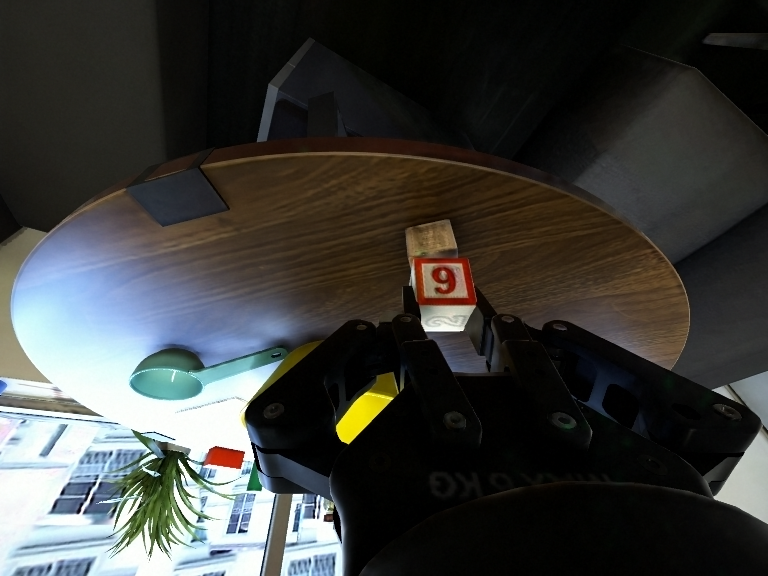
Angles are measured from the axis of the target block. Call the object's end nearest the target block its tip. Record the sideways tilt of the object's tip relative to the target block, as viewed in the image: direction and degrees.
Right, 3°

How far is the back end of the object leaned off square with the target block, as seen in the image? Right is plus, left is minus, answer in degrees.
-3°

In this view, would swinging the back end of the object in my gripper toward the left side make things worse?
Yes

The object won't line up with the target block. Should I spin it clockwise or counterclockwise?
Spin it 16° counterclockwise.

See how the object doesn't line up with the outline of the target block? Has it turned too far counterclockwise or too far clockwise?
clockwise

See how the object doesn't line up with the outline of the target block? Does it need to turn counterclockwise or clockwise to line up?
counterclockwise

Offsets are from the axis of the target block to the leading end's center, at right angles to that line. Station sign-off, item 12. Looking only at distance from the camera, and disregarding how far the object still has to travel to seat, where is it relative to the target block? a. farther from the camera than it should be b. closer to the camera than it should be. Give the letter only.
b

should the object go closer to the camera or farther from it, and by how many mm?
farther from the camera, 4.2 mm

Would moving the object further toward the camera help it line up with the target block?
No

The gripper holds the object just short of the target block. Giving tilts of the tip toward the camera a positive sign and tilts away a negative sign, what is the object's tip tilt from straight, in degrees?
+9°
